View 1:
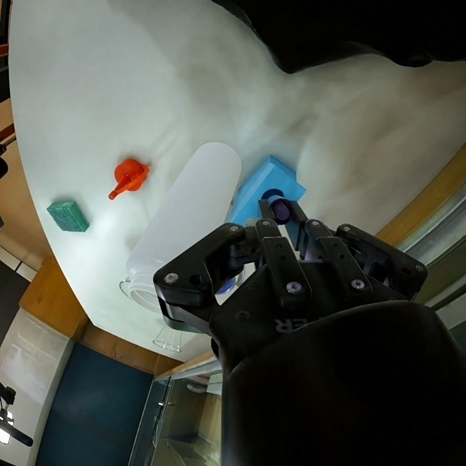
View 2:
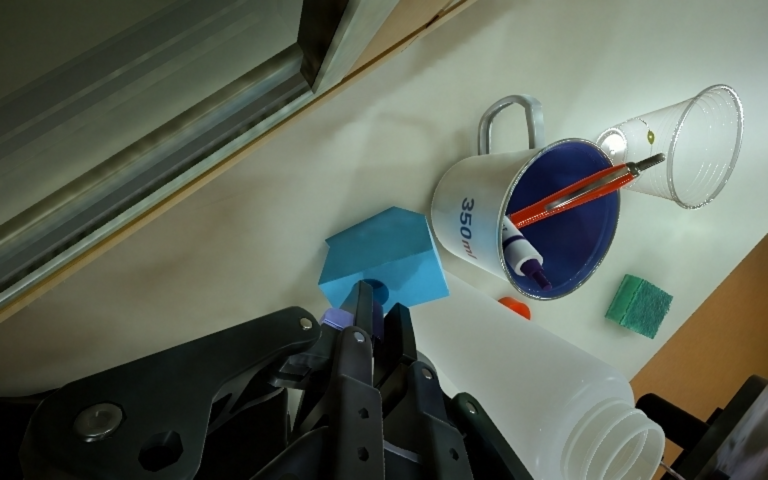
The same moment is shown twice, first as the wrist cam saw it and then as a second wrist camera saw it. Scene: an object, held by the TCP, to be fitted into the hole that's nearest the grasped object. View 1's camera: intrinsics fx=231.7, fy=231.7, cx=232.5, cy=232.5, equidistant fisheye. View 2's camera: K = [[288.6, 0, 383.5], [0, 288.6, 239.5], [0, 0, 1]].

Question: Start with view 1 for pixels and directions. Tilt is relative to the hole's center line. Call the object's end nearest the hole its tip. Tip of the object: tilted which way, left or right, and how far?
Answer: 2.6° to the left

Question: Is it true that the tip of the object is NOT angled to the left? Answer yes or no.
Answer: no
